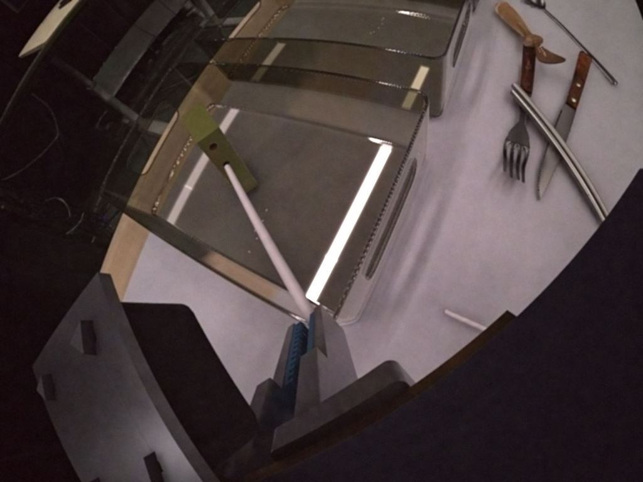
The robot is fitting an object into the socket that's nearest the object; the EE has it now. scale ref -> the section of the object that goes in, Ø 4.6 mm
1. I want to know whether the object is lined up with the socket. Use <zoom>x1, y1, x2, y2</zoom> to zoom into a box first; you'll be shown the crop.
<zoom>190, 110, 290, 210</zoom>
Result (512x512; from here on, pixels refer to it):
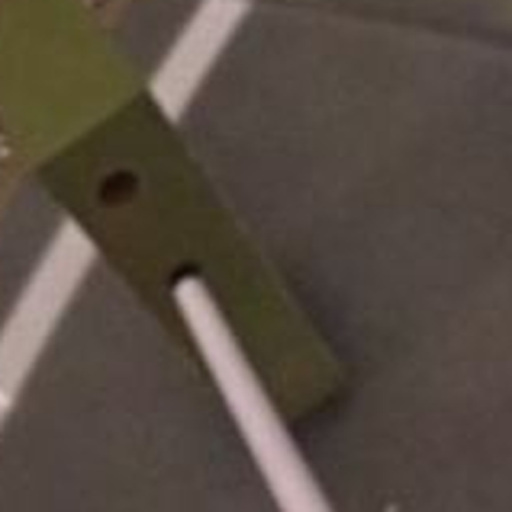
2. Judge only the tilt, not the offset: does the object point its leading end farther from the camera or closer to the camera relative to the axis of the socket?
Farther
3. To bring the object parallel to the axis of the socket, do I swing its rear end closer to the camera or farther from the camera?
Farther
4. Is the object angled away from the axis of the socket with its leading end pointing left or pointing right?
Right
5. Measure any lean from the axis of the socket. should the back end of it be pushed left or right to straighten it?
right
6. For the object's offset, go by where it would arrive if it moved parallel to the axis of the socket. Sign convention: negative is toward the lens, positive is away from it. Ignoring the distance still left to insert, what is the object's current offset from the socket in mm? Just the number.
4
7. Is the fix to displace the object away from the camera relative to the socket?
No
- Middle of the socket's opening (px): [118, 188]
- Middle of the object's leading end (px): [188, 288]
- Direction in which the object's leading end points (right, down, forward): [-0.49, -0.71, 0.51]
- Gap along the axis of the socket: 21 mm
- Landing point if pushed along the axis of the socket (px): [131, 200]
